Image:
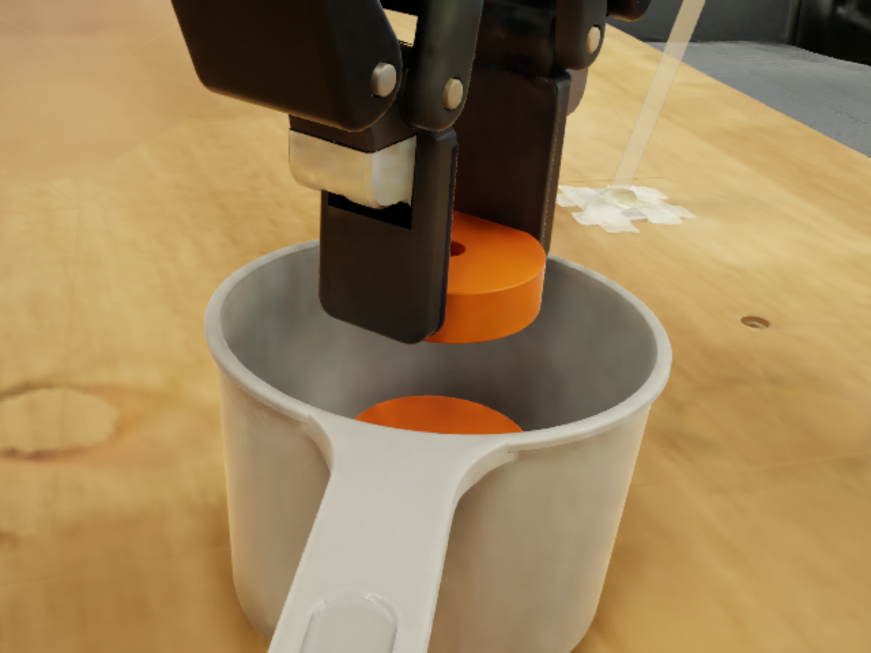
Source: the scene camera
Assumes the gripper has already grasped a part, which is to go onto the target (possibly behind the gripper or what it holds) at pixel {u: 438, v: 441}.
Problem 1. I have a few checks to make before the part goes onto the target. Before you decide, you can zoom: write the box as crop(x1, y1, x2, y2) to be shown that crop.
crop(230, 200, 580, 550)
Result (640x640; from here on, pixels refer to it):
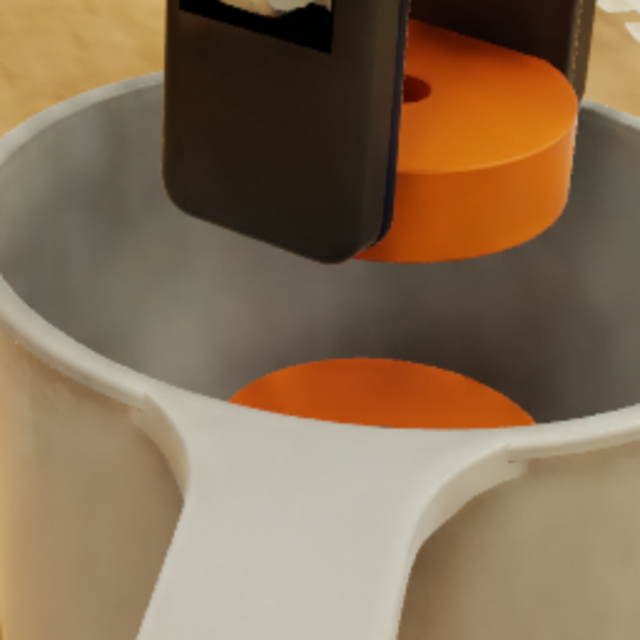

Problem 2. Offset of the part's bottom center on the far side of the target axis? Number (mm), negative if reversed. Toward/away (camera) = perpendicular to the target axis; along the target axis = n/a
+0.8

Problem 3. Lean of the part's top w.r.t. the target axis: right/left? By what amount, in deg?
1° left

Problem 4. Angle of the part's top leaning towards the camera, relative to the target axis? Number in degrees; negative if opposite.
+2

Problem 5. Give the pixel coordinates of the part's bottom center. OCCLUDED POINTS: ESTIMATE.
[388, 177]

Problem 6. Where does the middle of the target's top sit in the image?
[382, 441]

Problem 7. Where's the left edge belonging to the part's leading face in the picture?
[210, 162]

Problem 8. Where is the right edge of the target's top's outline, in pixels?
[553, 457]

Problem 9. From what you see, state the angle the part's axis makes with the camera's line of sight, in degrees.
63

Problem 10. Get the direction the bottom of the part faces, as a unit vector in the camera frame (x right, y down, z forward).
[-0.07, 0.88, 0.47]

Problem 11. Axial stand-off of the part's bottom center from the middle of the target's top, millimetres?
30.8 mm

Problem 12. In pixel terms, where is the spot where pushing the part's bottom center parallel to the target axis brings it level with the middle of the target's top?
[365, 436]
